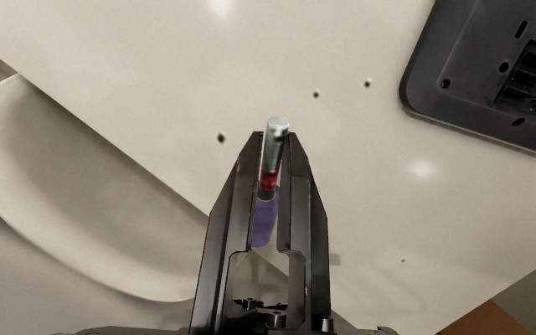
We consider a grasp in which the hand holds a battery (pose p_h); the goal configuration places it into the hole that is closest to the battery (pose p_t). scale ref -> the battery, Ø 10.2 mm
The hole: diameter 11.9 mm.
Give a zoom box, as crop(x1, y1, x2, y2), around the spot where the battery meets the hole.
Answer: crop(220, 130, 320, 230)
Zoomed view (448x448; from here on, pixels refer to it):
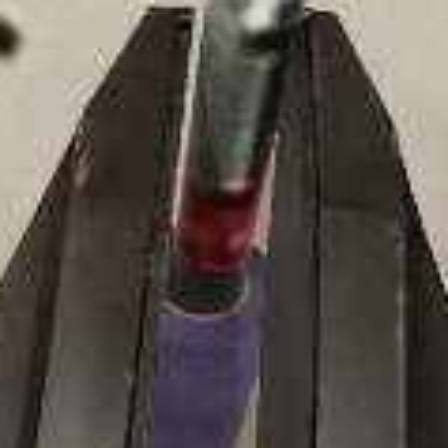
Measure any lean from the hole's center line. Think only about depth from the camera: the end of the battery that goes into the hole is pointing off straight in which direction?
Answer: Away from the camera
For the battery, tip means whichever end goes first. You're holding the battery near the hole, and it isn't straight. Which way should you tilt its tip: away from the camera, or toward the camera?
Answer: toward
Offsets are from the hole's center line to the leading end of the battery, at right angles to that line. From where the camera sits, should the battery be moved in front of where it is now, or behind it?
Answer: in front
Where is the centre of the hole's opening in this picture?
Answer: (201, 280)
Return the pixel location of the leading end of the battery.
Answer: (211, 249)
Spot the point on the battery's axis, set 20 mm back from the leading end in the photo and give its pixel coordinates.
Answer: (231, 139)
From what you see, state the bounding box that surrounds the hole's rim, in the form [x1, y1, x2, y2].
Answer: [157, 248, 245, 315]
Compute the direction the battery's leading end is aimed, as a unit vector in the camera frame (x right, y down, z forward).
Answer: [-0.12, 0.71, 0.69]
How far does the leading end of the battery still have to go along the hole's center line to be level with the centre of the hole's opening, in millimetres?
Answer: 4.7 mm
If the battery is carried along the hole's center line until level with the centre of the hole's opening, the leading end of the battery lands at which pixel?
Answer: (206, 272)
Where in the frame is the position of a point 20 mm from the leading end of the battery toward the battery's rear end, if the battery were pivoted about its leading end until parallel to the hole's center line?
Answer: (235, 136)
